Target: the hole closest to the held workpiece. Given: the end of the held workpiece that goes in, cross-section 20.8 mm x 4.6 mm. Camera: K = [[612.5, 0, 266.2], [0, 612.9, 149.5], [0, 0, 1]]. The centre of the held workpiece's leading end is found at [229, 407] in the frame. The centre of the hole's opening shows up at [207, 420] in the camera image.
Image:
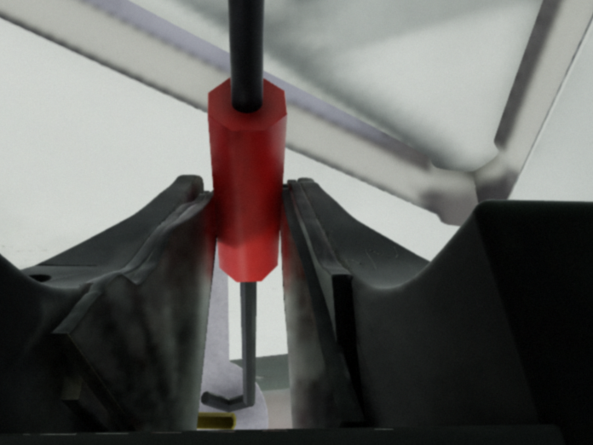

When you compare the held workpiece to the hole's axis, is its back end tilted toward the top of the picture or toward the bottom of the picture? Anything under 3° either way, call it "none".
up
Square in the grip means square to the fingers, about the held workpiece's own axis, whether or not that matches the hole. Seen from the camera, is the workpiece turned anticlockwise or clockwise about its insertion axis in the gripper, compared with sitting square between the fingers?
Anticlockwise
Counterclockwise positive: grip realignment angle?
-3.1°
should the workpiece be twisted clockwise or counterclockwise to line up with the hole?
clockwise
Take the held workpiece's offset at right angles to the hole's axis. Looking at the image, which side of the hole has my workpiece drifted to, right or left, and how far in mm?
Right, 9.1 mm
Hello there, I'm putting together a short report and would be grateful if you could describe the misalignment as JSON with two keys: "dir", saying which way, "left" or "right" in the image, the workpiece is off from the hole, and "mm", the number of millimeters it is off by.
{"dir": "right", "mm": 9.1}
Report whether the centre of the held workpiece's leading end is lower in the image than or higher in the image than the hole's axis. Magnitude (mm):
3.0 mm higher
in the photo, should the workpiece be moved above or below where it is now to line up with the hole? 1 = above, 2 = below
2
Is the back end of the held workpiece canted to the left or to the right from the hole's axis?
left
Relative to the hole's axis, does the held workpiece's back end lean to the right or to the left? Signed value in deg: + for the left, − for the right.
+2.5
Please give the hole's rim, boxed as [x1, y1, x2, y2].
[180, 412, 233, 428]
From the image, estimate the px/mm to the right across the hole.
2.4
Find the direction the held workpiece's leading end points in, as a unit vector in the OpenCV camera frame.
[-0.02, 0.66, 0.75]
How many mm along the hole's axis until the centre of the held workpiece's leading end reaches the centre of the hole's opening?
Hard to tell from nearly end-on: probably 0 to 28 mm. A look from the side would settle it.
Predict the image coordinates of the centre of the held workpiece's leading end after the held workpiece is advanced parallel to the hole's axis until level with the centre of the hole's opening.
[229, 412]
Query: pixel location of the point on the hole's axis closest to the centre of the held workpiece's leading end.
[206, 415]
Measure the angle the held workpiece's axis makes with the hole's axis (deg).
10.6
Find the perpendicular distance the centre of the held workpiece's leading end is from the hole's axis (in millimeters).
9.6
